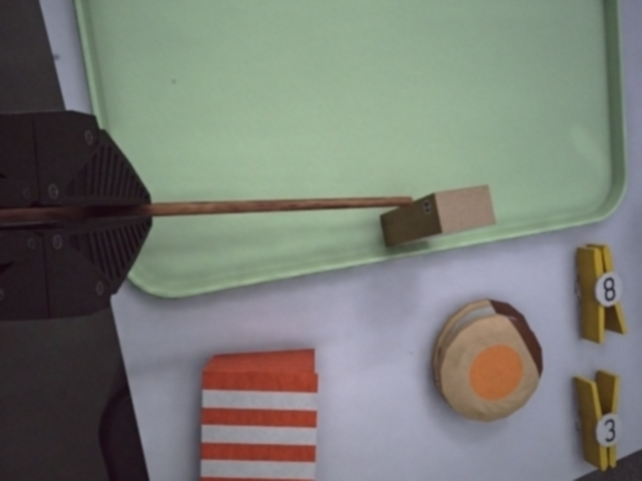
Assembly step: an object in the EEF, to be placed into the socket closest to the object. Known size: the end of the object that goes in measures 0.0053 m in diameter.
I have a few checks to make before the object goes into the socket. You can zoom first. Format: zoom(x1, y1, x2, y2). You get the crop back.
zoom(330, 140, 460, 270)
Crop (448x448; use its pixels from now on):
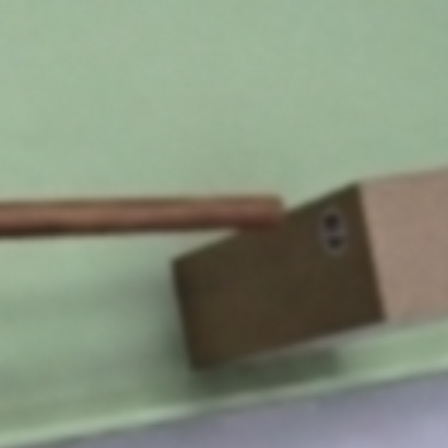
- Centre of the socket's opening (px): (333, 231)
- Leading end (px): (279, 211)
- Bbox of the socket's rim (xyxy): [323, 212, 343, 250]
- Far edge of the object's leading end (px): (270, 212)
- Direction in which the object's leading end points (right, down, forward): [0.95, -0.06, 0.32]
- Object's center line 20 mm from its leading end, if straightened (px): (158, 229)
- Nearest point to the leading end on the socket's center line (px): (256, 243)
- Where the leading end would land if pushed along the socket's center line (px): (358, 199)

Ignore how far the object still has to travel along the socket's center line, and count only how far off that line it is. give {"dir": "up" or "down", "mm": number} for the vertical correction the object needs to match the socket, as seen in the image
{"dir": "down", "mm": 4}

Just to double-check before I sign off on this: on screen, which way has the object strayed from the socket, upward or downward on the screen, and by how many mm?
Upward, 4 mm

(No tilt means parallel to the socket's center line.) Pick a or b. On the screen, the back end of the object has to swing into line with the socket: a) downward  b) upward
a

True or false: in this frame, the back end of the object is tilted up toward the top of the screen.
True

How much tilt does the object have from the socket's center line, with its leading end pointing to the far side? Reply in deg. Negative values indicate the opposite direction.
+1

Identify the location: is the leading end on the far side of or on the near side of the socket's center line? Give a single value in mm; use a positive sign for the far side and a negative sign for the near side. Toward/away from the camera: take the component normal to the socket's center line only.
-9

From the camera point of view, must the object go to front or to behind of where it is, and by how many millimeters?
To behind, 9 mm
